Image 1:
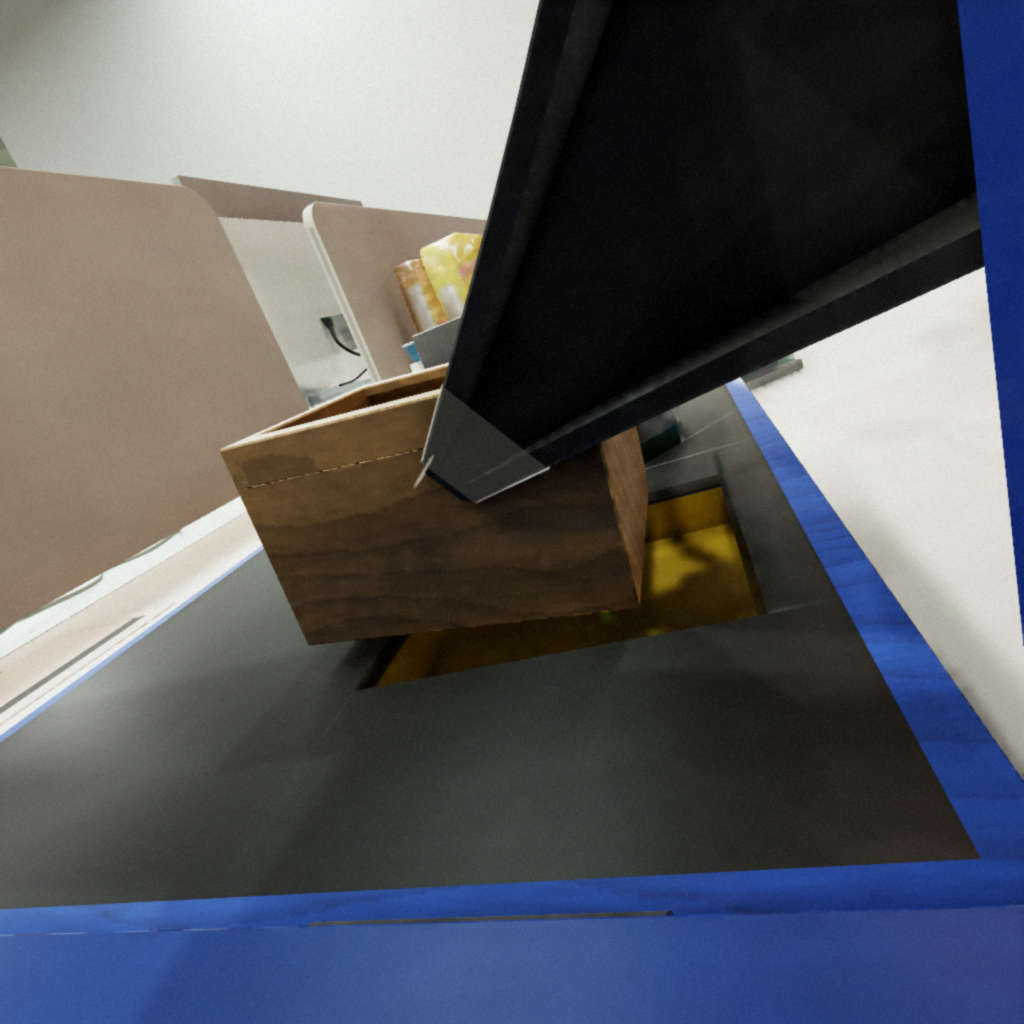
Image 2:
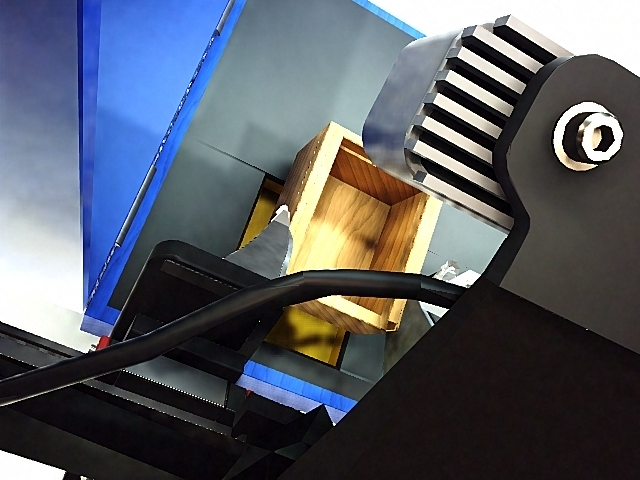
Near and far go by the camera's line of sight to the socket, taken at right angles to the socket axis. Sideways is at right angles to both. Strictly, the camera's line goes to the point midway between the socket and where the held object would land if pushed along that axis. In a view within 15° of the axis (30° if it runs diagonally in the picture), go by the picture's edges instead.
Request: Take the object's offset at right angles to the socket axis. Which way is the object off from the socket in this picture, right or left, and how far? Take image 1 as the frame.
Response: Left, 10.1 mm
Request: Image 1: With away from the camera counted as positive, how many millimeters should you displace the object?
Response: -9.0 mm
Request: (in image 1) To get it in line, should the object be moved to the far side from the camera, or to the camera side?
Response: To the camera side, 9.0 mm.
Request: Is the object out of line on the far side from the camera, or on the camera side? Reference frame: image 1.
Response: On the far side from the camera, 9.0 mm.
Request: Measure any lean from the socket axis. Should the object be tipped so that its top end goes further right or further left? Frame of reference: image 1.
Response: left
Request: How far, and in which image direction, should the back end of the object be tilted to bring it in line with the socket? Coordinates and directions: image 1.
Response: 5° to the left
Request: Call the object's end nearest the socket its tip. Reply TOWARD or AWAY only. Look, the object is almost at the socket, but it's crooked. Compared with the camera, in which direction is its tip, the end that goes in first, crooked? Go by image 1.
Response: AWAY
